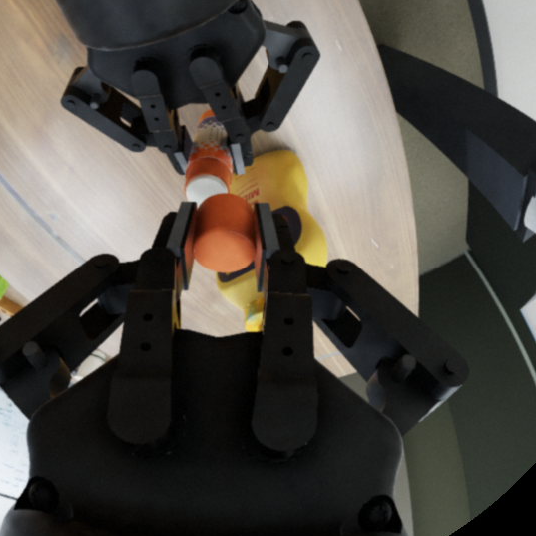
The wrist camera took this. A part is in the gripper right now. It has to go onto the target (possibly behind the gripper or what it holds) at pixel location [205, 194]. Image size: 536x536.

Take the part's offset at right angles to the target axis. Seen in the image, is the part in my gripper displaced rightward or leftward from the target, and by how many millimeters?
Rightward, 10.7 mm
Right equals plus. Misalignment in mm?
10.7 mm
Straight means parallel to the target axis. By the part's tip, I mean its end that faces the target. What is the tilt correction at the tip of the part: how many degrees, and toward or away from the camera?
3° toward the camera
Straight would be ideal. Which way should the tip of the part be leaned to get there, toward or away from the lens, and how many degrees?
Toward the lens, 3°
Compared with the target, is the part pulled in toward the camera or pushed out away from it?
Pulled in
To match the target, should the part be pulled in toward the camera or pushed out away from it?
Pushed out
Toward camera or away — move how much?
2.7 mm away from the camera.
